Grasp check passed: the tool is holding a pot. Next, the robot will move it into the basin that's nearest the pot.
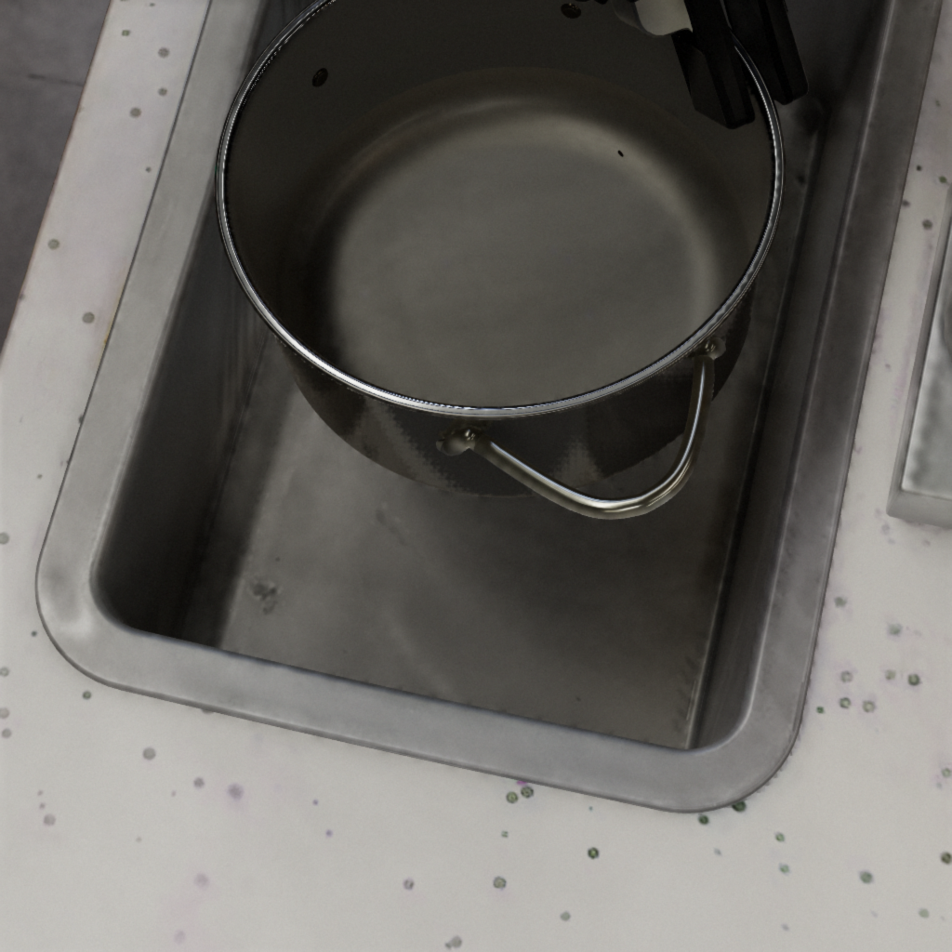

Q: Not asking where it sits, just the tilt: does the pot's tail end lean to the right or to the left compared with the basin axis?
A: left
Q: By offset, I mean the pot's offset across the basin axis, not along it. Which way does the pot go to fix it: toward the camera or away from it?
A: Away from the camera, 11 mm.
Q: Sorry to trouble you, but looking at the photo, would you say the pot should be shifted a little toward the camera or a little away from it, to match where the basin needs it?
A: away
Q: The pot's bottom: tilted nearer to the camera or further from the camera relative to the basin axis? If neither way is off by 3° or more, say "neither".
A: nearer
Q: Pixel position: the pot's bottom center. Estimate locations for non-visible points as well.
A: (514, 299)
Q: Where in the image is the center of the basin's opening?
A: (509, 269)
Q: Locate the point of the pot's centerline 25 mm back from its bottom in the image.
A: (508, 247)
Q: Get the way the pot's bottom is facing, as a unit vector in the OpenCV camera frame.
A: [0.07, 0.44, 0.90]
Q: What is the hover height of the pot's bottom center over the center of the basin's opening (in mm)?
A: 7
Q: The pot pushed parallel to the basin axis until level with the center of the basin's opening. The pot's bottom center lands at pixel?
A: (514, 310)
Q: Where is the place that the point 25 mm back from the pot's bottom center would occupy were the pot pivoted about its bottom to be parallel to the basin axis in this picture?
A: (514, 256)
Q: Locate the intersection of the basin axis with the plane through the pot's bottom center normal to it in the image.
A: (509, 257)
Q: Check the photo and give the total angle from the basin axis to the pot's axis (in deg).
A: 6
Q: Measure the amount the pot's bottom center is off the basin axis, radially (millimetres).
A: 12
